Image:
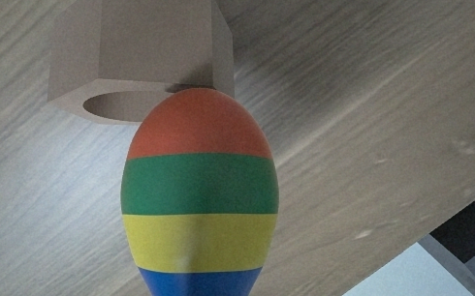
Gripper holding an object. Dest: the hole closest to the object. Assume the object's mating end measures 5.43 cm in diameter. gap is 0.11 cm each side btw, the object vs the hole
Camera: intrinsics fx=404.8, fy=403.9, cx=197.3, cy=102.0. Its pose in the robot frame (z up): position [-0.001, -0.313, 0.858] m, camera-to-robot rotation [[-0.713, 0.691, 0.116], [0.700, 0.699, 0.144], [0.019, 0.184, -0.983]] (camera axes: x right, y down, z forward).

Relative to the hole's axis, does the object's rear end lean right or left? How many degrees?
left, 0.3°
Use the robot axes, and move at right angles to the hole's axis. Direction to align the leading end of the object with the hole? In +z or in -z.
-z
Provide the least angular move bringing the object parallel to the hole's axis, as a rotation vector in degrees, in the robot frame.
[-1, 1, 0]
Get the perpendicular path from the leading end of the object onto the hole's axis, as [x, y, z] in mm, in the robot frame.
[26.2, -7.5, -26.0]
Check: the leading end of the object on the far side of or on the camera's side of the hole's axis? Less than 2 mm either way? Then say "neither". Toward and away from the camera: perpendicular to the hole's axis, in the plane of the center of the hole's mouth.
camera's side
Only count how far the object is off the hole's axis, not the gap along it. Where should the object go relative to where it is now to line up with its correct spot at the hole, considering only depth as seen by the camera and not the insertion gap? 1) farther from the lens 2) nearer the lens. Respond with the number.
1
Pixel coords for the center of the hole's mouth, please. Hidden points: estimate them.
[145, 108]
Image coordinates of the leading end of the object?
[198, 90]
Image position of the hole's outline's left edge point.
[84, 108]
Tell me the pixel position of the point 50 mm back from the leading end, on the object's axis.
[200, 222]
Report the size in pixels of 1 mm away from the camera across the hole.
0.6
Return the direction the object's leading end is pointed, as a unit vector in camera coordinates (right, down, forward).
[-0.01, -0.96, 0.29]
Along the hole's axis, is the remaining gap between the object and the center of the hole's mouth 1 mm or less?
yes
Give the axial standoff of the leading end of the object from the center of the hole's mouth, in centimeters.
0.0 cm
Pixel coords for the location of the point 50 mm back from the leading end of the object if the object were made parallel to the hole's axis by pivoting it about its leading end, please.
[200, 222]
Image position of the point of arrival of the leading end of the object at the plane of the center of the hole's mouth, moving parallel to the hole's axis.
[198, 89]
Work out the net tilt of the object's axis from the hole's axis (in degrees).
1.1°
